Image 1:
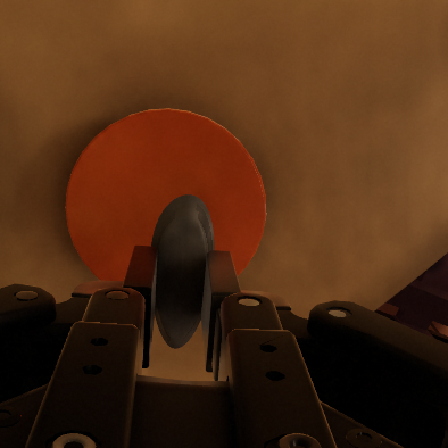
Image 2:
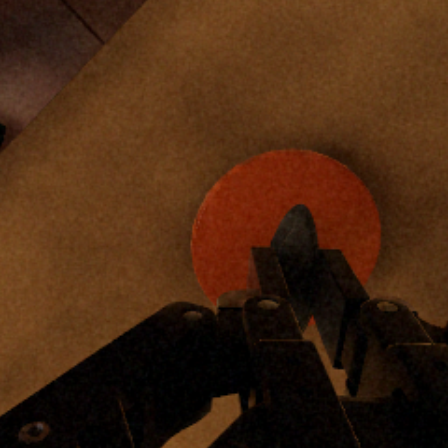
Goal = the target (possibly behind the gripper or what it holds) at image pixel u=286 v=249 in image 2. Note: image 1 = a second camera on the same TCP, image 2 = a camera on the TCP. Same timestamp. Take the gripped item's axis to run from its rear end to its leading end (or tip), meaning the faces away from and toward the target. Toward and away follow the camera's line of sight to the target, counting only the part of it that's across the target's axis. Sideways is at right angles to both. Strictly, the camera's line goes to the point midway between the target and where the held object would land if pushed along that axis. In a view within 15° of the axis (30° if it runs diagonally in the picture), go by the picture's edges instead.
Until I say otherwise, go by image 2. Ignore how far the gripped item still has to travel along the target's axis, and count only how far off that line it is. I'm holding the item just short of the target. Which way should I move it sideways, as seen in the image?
Right.

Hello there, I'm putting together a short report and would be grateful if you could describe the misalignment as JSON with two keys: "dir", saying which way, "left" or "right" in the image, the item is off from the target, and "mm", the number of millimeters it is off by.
{"dir": "left", "mm": 3.5}

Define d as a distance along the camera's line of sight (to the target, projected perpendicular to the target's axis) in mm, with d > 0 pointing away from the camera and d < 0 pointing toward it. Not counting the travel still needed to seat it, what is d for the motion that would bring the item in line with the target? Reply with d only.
10.2

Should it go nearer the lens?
No

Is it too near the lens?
Yes
